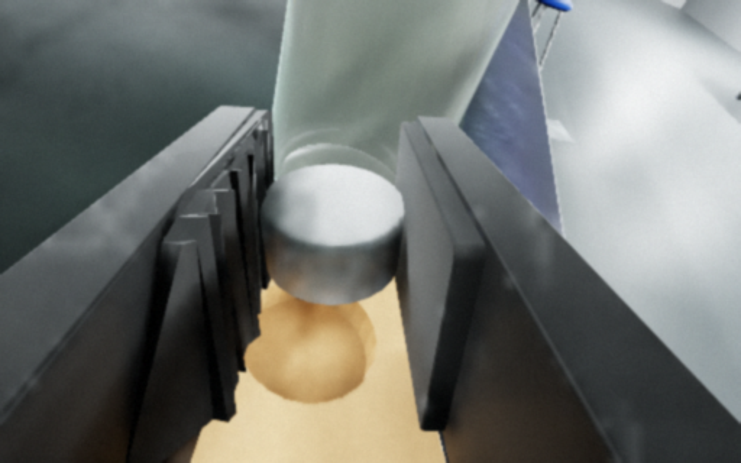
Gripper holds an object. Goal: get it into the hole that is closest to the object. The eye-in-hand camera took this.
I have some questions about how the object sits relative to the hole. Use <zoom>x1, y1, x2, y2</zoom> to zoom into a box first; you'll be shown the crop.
<zoom>150, 113, 500, 463</zoom>
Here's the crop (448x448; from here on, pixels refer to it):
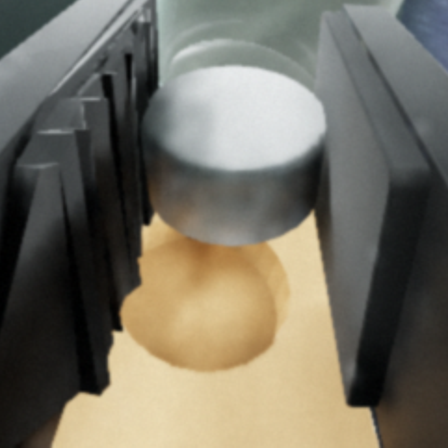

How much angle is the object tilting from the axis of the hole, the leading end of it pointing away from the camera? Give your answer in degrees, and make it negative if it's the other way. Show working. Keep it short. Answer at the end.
Leading end at (234, 187)
10 mm back along its center line: (235, 133)
If it were straight, that would be at (250, 139)
The difference has a component of 3.1 px farther from the camera
At about 4.87 px/mm, that's 3.1 / 4.87 = 0.6 mm
Its tail end leans asin(0.6 / 10) = 3° that way, so its leading end points closer to the camera
=> -3

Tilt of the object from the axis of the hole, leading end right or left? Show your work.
Leading end at (234, 187)
10 mm back along its center line: (235, 133)
If it were straight, that would be at (250, 139)
The difference has a component of 16.5 px left
At about 7.34 px/mm, that's 16.5 / 7.34 = 2.2 mm
Its tail end leans asin(2.2 / 10) = 13° that way, so its leading end points right
=> right

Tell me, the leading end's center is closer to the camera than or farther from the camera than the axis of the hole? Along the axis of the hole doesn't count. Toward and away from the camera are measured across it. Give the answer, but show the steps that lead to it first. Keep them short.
Leading end at (234, 187), hole at (205, 283)
Gap along the axis ≈ 20.4 mm
Pushed straight in, it lands at (208, 262)
Its miss has a component of 21.0 px farther from the camera
Scale that way ≈ 5.02 px/mm
Offset = 21.0 / 5.02 = 4.2 mm
=> farther
